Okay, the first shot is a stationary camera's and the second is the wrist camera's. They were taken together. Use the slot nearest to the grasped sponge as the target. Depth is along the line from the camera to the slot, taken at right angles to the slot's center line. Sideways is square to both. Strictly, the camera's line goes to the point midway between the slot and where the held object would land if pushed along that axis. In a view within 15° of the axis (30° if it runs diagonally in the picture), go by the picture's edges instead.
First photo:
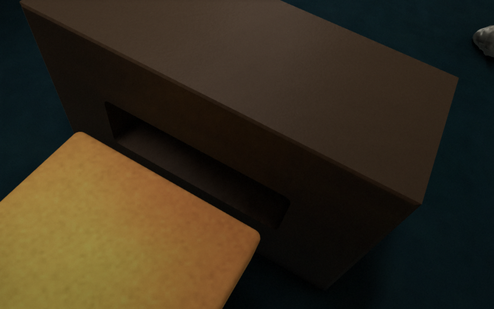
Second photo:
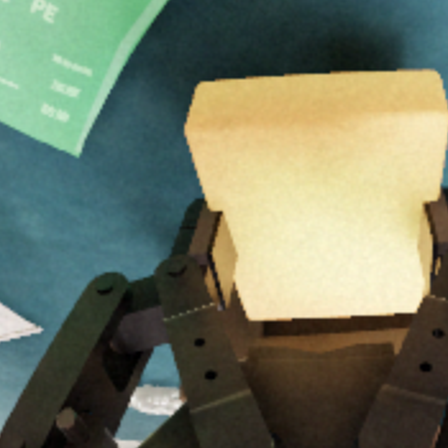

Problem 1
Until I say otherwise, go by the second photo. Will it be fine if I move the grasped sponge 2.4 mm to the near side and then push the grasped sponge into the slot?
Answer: No. That move goes the wrong way. Shift the grasped sponge 2.4 mm to the far side. Then push it straight in.

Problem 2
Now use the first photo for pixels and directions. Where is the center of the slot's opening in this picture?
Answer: (192, 167)

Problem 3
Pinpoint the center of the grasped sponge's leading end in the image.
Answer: (168, 192)

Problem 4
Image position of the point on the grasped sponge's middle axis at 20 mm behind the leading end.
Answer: (129, 243)

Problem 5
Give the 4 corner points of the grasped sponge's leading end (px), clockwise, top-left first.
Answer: (78, 127), (263, 232), (253, 254), (91, 160)

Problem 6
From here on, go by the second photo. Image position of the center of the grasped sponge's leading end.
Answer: (333, 296)

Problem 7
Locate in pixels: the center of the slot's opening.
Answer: (333, 307)

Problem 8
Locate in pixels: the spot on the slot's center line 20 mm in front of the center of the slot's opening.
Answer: (330, 282)

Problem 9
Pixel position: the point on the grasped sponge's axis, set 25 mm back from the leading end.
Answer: (328, 261)

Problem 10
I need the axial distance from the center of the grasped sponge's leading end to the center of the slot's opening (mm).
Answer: 13.6

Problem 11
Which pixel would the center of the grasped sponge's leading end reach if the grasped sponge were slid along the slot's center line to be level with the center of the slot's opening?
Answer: (335, 312)

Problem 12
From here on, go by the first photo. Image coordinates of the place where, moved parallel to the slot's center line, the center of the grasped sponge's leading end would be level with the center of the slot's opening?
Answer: (191, 162)

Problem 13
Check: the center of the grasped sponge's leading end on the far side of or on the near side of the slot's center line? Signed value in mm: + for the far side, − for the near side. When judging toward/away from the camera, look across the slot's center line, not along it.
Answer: -2.1
